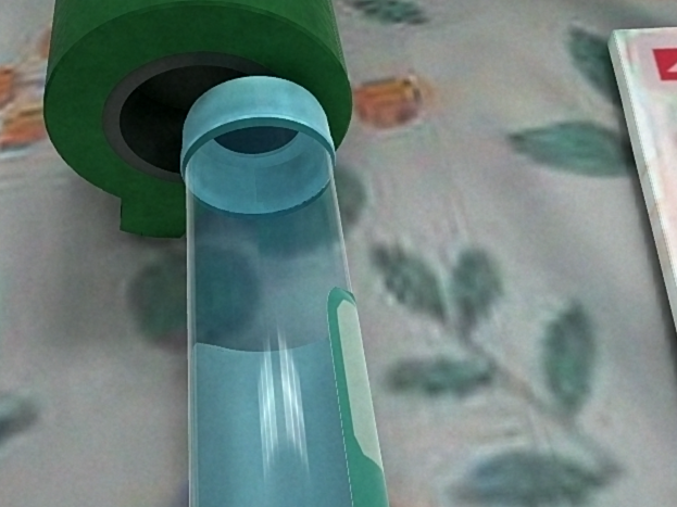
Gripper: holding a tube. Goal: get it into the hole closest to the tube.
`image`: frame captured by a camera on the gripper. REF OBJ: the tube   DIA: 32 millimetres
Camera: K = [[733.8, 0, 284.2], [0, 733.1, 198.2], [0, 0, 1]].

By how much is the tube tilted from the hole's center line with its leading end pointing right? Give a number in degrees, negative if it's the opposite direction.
1
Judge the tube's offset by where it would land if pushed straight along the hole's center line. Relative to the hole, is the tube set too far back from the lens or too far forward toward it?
Too far forward toward the lens, 3.8 mm.
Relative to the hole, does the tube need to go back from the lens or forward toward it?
Back from the lens, 3.8 mm.
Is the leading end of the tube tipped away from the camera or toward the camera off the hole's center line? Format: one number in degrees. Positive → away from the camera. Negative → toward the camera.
1
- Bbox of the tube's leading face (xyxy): [185, 72, 323, 167]
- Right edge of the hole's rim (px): [282, 119]
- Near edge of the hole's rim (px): [194, 65]
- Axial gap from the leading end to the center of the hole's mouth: 4.1 mm
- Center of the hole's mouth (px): [202, 125]
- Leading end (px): [255, 123]
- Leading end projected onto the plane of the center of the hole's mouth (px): [253, 109]
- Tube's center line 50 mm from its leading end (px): [272, 332]
